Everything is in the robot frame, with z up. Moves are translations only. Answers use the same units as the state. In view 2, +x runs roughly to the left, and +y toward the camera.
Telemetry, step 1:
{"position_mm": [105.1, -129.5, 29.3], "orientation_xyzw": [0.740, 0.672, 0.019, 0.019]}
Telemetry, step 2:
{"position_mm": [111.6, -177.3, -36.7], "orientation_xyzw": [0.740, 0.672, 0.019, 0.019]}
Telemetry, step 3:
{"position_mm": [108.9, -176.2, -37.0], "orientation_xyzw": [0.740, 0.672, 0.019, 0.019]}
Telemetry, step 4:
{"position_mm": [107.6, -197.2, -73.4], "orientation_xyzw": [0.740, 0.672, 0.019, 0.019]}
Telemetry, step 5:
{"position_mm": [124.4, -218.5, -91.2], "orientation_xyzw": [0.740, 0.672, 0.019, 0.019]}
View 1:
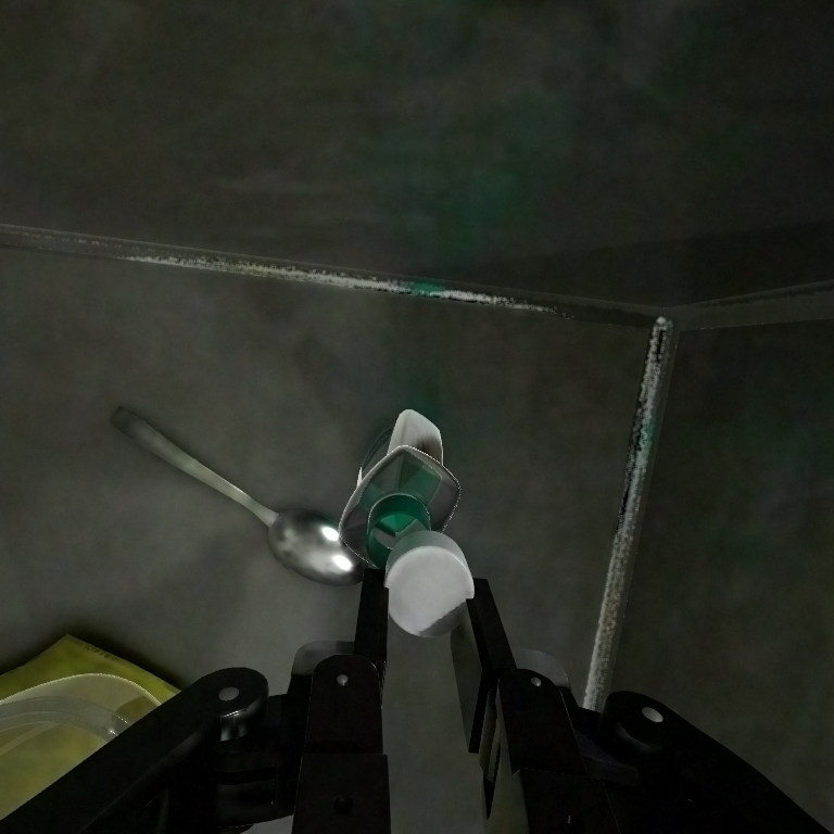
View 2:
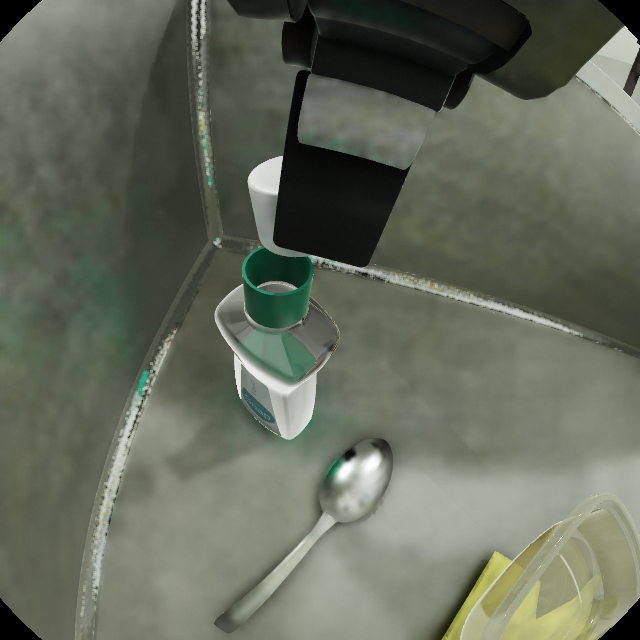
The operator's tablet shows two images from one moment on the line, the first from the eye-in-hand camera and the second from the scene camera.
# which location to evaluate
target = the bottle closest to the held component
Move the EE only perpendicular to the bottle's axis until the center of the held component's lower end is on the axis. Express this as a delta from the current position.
[4.8, 7.9, 0.0]
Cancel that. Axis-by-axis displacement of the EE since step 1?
[19.3, -89.0, -120.5]
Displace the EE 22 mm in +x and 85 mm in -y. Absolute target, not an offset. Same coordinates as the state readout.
[146.4, -303.5, -91.2]
